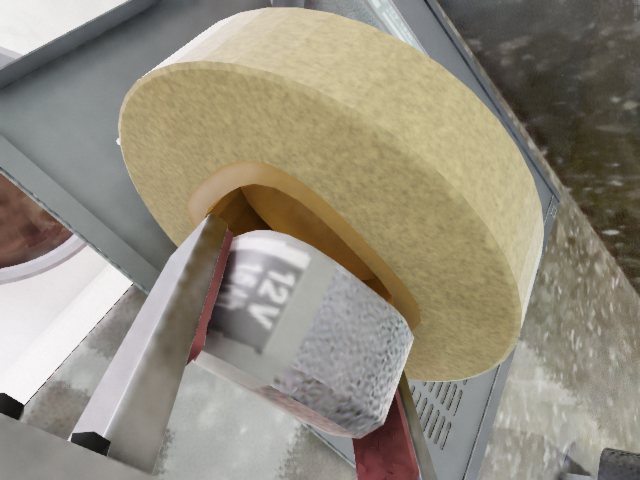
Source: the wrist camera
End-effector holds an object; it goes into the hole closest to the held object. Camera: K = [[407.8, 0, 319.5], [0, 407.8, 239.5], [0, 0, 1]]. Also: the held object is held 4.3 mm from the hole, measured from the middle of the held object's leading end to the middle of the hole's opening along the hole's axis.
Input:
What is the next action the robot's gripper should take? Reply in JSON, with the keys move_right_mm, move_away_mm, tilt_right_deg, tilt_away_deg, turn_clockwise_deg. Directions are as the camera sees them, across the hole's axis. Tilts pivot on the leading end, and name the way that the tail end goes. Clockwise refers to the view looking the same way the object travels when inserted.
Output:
{"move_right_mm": -8.2, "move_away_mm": 3.5, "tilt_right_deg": -5, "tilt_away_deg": -7, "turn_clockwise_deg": 0}
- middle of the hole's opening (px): (293, 265)
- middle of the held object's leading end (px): (312, 288)
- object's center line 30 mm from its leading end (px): (259, 392)
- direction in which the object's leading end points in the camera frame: [0.43, -0.81, 0.41]
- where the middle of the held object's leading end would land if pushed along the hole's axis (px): (320, 276)
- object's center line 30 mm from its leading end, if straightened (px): (252, 385)
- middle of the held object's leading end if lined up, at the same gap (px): (285, 276)
